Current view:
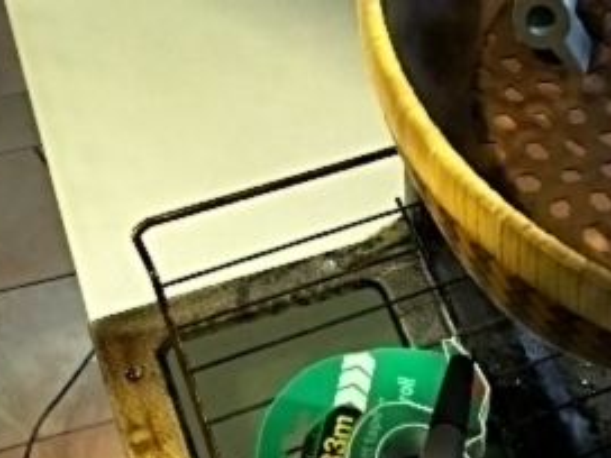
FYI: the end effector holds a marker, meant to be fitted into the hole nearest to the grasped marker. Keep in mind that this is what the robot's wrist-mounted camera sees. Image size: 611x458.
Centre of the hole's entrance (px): (541, 20)
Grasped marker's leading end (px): (462, 362)
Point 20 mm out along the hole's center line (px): (531, 64)
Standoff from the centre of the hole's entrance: 132 mm
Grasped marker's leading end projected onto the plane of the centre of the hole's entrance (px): (542, 22)
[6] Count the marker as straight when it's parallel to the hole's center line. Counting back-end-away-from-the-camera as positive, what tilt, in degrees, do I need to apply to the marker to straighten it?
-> 10 degrees
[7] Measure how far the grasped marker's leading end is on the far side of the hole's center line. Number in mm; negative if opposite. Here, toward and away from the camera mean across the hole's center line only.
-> 0
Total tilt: 10 degrees
